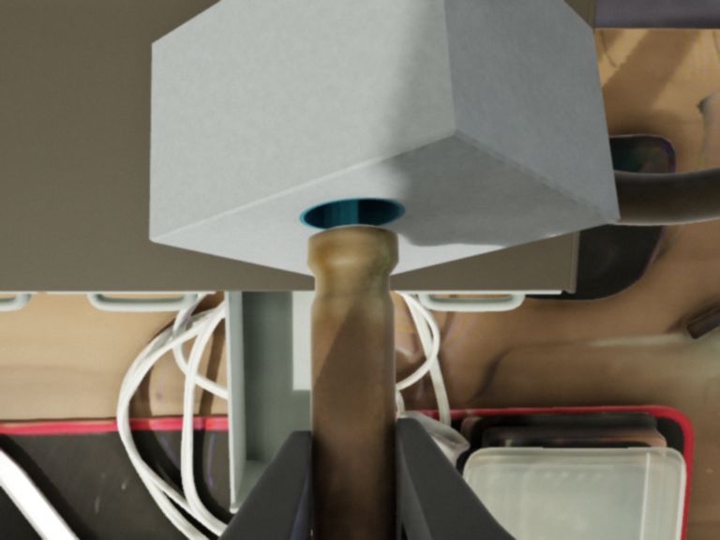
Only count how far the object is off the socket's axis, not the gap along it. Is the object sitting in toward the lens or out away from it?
in
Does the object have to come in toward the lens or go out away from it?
out
